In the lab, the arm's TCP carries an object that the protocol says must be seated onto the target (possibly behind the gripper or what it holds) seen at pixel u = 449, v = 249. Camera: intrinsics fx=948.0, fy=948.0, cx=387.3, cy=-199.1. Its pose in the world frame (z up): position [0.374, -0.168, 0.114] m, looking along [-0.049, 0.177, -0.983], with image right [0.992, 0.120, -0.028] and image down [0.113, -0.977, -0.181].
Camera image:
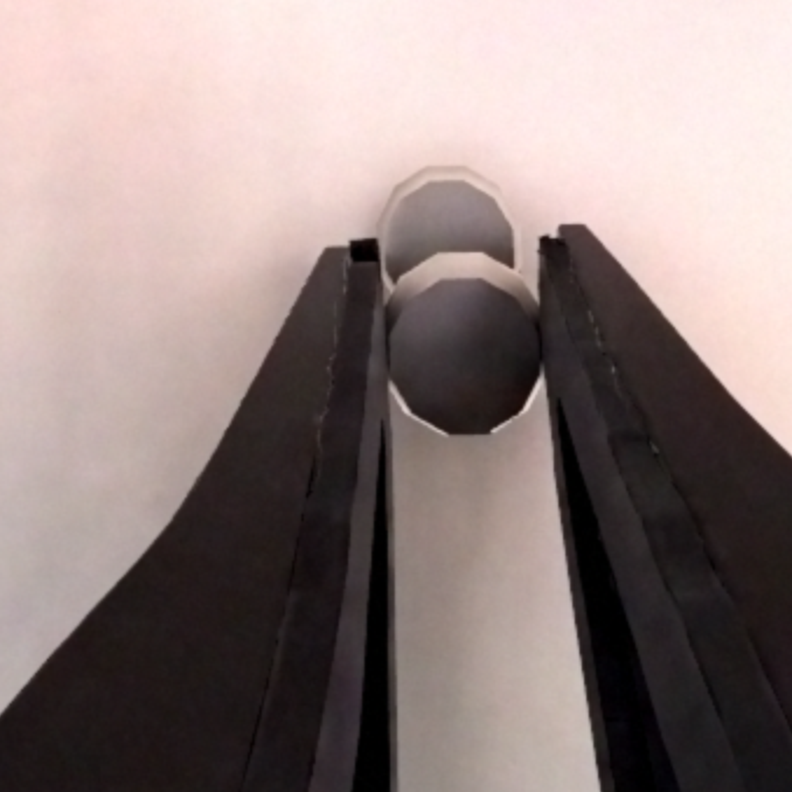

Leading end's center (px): (461, 332)
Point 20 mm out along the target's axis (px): (457, 314)
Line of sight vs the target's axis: 15 degrees
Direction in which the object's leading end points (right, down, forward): [0.03, 0.07, 1.00]
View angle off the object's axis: 25 degrees
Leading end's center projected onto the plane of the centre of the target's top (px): (458, 302)
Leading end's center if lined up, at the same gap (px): (452, 273)
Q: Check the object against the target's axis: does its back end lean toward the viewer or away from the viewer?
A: Away
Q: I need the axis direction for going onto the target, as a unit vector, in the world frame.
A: [0.00, 0.00, -1.00]
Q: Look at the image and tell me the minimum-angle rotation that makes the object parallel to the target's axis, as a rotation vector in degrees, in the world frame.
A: [-6, -1, 0]
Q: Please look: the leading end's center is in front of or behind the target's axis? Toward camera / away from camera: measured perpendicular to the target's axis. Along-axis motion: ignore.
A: Behind
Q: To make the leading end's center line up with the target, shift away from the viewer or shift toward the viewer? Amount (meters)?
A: 0.005 m toward
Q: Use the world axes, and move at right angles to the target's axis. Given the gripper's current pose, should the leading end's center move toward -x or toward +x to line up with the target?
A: -x
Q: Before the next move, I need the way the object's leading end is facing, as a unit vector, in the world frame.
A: [-0.01, 0.11, -0.99]
